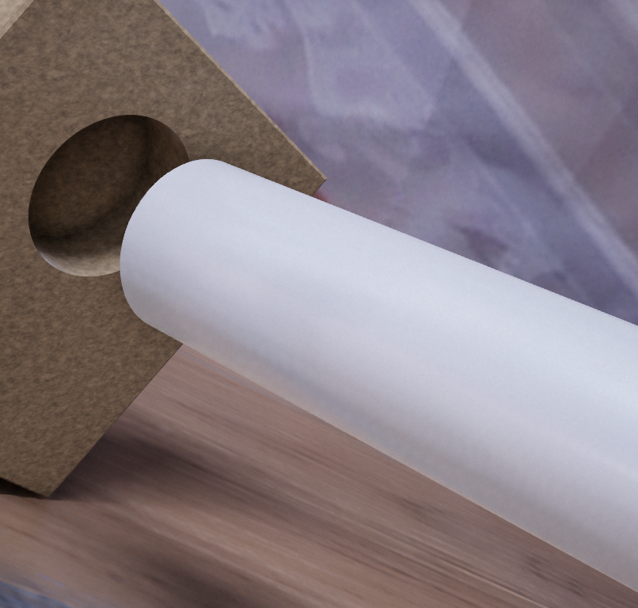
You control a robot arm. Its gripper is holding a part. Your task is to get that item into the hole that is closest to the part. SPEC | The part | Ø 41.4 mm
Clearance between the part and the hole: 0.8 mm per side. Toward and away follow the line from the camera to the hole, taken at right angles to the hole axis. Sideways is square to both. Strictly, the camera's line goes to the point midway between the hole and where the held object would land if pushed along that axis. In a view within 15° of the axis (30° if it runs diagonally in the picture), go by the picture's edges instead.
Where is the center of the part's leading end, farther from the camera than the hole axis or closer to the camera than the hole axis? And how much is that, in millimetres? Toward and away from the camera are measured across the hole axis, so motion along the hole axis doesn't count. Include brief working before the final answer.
Leading end at (187, 243), hole at (112, 198)
Gap along the axis ≈ 21.1 mm
Pushed straight in, it lands at (142, 201)
Its miss has a component of 23.8 px farther from the camera
Scale that way ≈ 3.16 px/mm
Offset = 23.8 / 3.16 = 7.5 mm
Answer: farther, 7.5 mm

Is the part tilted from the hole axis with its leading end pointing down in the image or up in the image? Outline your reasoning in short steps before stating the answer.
Leading end at (187, 243)
50 mm back along its center line: (343, 317)
If it were straight, that would be at (313, 360)
The difference has a component of 52.7 px up in the image
At about 4.83 px/mm, that's 52.7 / 4.83 = 10.9 mm
Its tail end leans asin(10.9 / 50) = 13° that way, so its leading end points down in the image
Answer: down

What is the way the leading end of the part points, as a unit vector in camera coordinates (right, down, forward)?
[-0.72, -0.33, 0.61]

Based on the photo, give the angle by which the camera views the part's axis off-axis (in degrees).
45 deg
